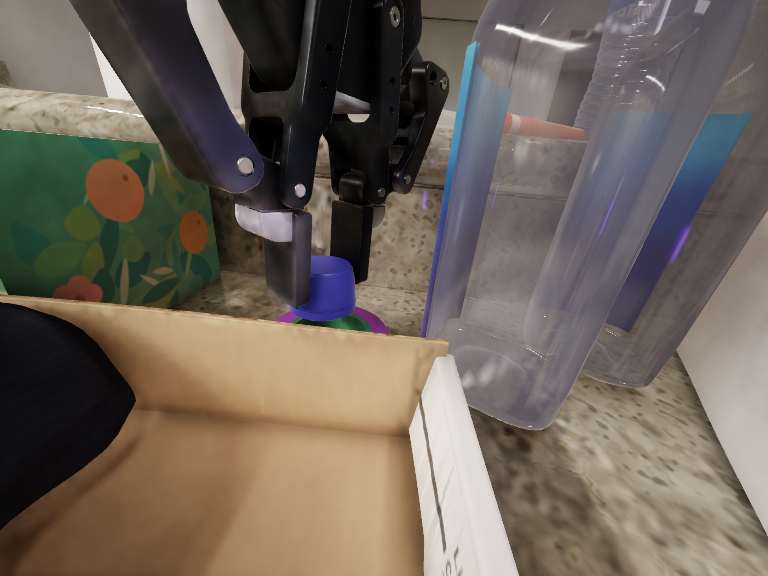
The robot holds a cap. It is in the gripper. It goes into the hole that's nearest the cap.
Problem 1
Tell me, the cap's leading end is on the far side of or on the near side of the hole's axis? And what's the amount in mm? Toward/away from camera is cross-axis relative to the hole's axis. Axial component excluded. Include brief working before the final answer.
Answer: Lower end at [323, 305], hole at [329, 330]
Gap along the axis ≈ 11.8 mm
Pushed straight in, it lands at [323, 326]
Its miss has a component of 4.3 px to the far side
Scale that way ≈ 1.09 px/mm
Offset = 4.3 / 1.09 = 3.9 mm
Answer: far side, 3.9 mm

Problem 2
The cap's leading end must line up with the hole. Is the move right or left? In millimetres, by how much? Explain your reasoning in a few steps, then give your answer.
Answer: Lower end at [323, 305], hole at [329, 330]
Gap along the axis ≈ 11.8 mm
Pushed straight in, it lands at [323, 326]
Its miss has a component of 6.0 px left
Scale that way ≈ 2.05 px/mm
Offset = 6.0 / 2.05 = 2.9 mm
Answer: right, 2.9 mm

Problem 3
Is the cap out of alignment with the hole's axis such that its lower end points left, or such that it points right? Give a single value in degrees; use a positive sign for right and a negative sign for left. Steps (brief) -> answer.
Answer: Lower end at [323, 305]
20 mm back along its center line: [322, 267]
If it were straight, that would be at [323, 267]
The difference has a component of 0.2 px left
At about 2.24 px/mm, that's 0.2 / 2.24 = 0.1 mm
Its back end leans asin(0.1 / 20) = 0° that way
Answer: 0
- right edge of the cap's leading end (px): [355, 305]
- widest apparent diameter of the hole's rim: 75 px
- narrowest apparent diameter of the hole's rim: 41 px
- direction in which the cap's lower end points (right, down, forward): [-0.08, 0.91, 0.41]
